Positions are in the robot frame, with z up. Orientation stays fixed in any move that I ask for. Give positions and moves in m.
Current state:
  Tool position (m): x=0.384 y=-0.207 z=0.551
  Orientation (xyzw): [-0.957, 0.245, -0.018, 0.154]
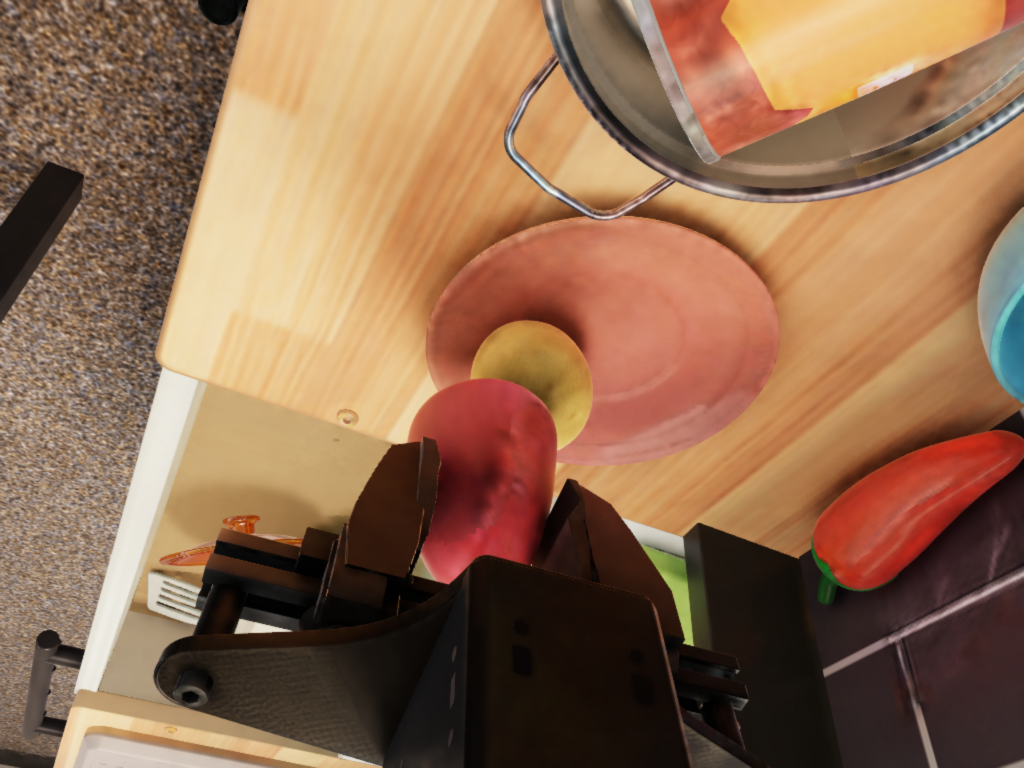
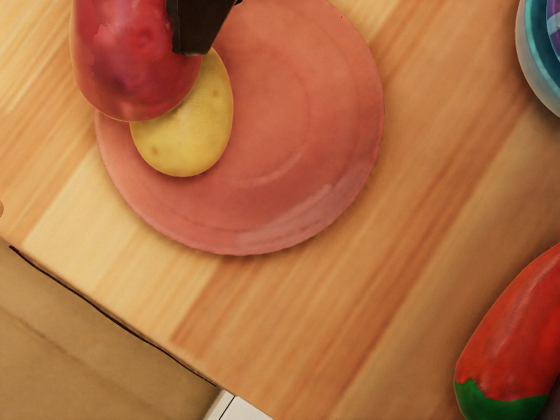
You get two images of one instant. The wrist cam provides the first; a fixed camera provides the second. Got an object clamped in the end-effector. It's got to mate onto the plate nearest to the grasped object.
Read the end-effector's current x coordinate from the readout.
0.384

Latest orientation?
[-0.957, 0.245, -0.018, 0.154]
